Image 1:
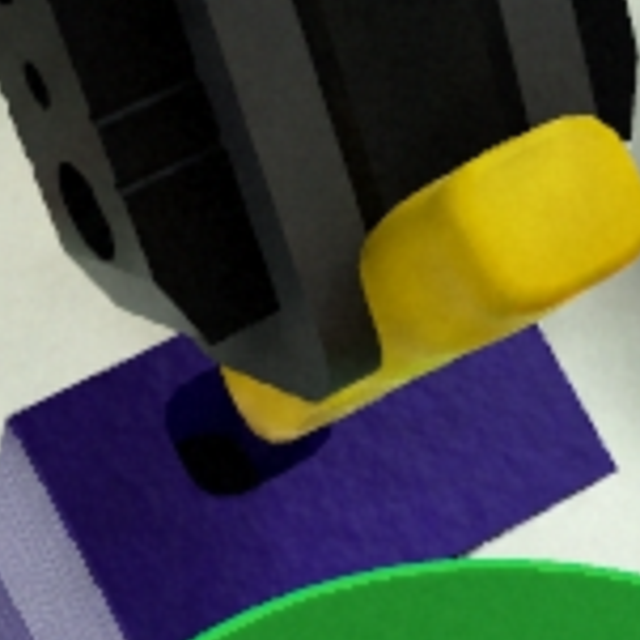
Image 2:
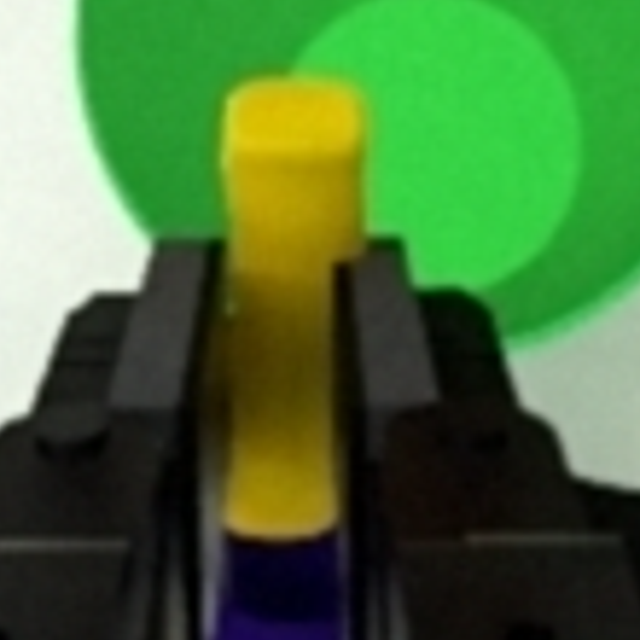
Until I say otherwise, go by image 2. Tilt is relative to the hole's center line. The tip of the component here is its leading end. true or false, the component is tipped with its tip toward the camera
true
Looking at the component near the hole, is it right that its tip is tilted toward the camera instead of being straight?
Yes
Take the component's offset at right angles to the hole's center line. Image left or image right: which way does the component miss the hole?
Image left
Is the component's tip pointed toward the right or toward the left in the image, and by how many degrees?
Toward the right, 2°
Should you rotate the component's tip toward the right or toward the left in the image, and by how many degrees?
Toward the left, 2°
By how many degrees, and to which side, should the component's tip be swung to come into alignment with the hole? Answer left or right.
2 degrees, left
